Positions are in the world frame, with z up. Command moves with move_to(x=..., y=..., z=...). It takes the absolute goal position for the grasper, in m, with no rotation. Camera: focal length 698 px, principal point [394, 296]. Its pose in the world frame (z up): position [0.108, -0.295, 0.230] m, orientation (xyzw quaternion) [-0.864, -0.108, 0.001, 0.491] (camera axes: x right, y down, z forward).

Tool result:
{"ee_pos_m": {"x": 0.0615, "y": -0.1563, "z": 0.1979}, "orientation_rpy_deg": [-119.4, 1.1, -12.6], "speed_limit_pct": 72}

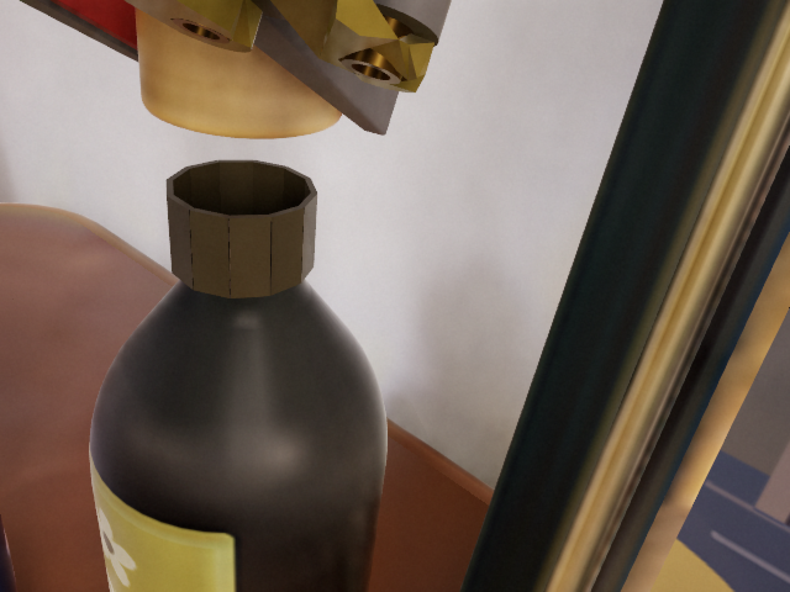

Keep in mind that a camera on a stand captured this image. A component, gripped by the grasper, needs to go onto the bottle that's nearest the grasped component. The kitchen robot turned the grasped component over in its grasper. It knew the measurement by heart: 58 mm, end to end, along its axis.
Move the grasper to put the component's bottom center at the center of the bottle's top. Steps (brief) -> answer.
Now at {"x": 0.0615, "y": -0.1563, "z": 0.1979}
Move by {"x": -0.0030, "y": 0.0057, "z": -0.0188}
x: 0.0615 - 0.0030 = 0.0585
y: -0.1563 + 0.0057 = -0.1506
z: 0.1979 - 0.0188 = 0.1791
=> move_to(x=0.0585, y=-0.1506, z=0.1791)
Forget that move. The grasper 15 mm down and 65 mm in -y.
move_to(x=0.0615, y=-0.2213, z=0.1829)
